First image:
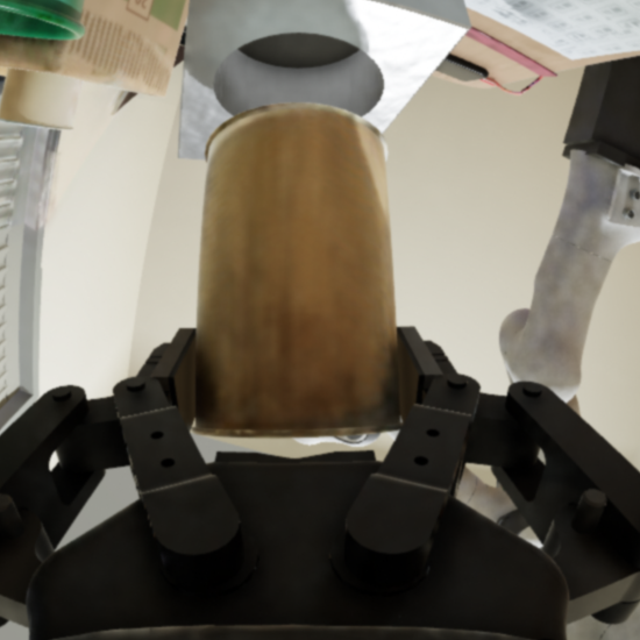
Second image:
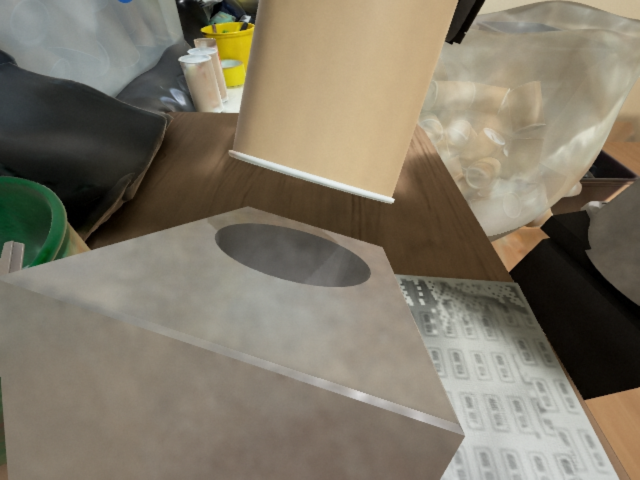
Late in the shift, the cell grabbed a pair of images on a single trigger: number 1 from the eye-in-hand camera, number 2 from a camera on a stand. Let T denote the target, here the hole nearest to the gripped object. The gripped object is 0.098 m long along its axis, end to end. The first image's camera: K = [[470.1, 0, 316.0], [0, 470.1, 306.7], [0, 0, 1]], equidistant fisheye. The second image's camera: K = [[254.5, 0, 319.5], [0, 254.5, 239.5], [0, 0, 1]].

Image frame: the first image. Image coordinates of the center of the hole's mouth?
(298,89)
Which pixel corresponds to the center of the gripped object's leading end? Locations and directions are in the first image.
(296,154)
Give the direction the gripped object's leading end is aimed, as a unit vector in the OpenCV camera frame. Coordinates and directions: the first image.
[-0.03, -0.98, 0.21]
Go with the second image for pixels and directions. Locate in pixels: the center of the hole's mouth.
(296,248)
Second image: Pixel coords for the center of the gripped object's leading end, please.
(313,180)
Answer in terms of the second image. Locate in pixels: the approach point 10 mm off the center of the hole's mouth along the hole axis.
(302,227)
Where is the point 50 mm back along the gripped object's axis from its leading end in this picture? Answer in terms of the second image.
(351,43)
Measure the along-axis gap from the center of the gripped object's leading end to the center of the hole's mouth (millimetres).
30.3 mm
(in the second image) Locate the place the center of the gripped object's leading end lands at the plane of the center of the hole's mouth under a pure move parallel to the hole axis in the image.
(294,248)
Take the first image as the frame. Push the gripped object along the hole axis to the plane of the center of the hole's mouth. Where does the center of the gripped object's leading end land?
(296,89)
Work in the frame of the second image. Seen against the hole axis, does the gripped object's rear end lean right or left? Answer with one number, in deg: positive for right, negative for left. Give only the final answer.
1
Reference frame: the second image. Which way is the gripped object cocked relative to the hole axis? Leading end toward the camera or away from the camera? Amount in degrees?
Toward, 1 degree
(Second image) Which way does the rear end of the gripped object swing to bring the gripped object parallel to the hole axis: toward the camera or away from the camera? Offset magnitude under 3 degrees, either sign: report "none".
none
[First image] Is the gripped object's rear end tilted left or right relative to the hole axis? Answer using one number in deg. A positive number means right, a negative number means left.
1
